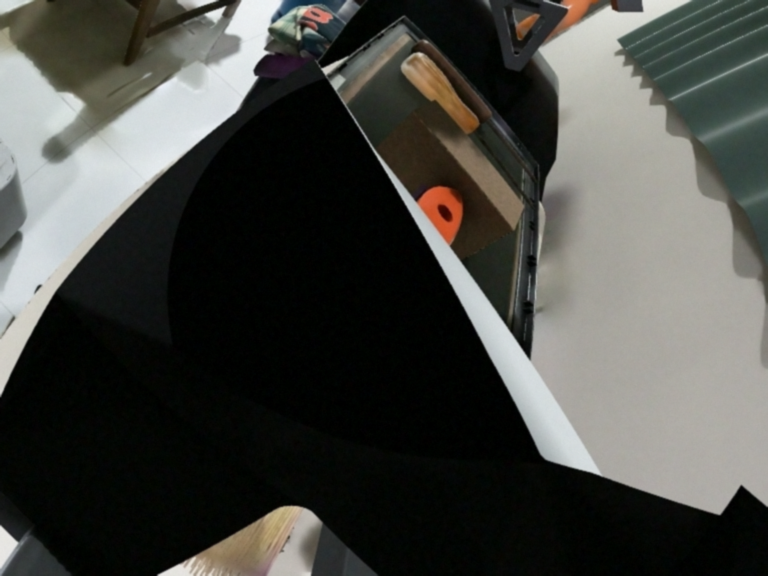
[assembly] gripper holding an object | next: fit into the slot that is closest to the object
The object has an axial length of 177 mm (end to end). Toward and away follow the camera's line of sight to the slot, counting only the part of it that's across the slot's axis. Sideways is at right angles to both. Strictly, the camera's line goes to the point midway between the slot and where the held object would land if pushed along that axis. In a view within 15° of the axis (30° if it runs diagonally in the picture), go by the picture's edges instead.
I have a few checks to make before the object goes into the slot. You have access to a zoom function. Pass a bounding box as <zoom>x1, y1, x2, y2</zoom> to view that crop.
<zoom>370, 140, 500, 270</zoom>
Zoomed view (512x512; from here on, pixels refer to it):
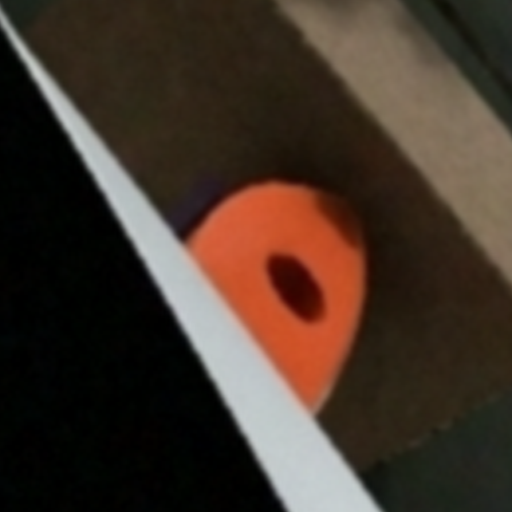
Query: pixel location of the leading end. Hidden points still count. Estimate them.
x=334, y=223
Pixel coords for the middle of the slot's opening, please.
x=251, y=284
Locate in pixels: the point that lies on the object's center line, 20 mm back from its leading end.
x=272, y=294
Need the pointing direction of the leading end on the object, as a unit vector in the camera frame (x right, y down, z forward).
[0.49, -0.58, 0.65]
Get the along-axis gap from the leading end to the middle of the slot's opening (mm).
0.1 mm
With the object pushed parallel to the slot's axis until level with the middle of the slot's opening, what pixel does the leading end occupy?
x=335, y=222
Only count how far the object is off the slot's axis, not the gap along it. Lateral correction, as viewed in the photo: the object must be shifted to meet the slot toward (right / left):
Left
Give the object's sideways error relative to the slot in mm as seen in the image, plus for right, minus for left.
+3.1 mm
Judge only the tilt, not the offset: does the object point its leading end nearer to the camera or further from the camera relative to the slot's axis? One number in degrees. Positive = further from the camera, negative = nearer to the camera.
-1
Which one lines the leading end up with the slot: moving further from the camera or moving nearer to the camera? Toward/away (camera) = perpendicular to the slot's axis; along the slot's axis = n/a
further
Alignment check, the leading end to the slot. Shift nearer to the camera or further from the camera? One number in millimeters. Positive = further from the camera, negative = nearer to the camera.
15.3
